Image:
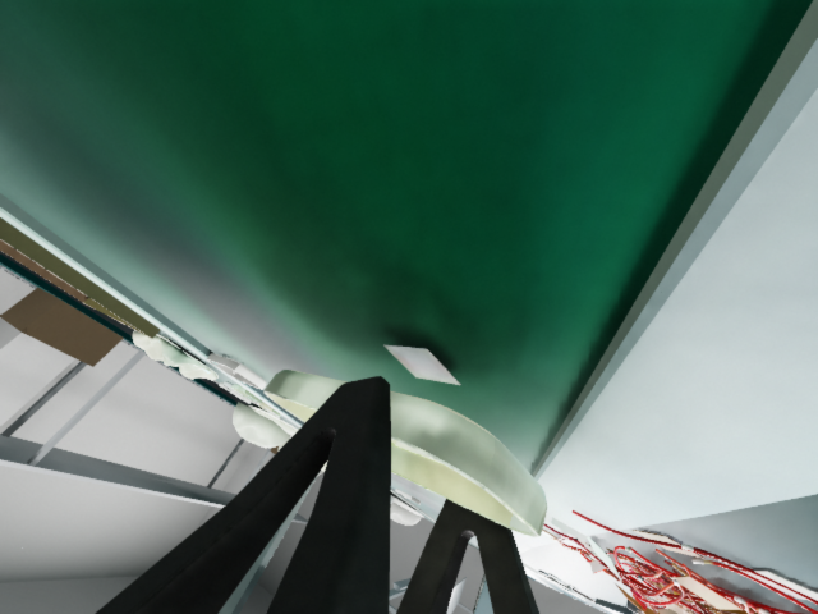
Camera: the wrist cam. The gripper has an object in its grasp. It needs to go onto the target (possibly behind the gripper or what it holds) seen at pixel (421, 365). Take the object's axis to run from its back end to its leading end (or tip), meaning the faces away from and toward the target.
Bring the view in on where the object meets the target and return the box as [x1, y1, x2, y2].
[240, 220, 630, 610]
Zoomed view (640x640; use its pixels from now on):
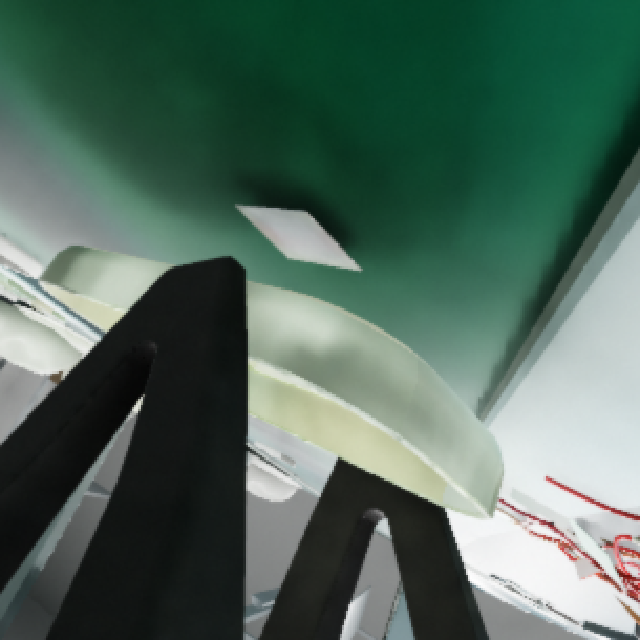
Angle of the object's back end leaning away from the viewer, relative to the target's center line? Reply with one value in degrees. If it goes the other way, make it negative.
-1
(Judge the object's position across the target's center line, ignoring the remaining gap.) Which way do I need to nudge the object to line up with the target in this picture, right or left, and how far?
Right, 1.0 mm
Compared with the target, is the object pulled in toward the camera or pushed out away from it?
Pulled in
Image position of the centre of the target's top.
(296,238)
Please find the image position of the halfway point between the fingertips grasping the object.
(309,357)
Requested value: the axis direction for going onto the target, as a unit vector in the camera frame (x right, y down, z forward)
[0.44, -0.76, 0.48]
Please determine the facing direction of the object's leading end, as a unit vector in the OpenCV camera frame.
[0.45, -0.75, 0.48]
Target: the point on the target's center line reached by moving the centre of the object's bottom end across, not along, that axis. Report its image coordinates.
(248,333)
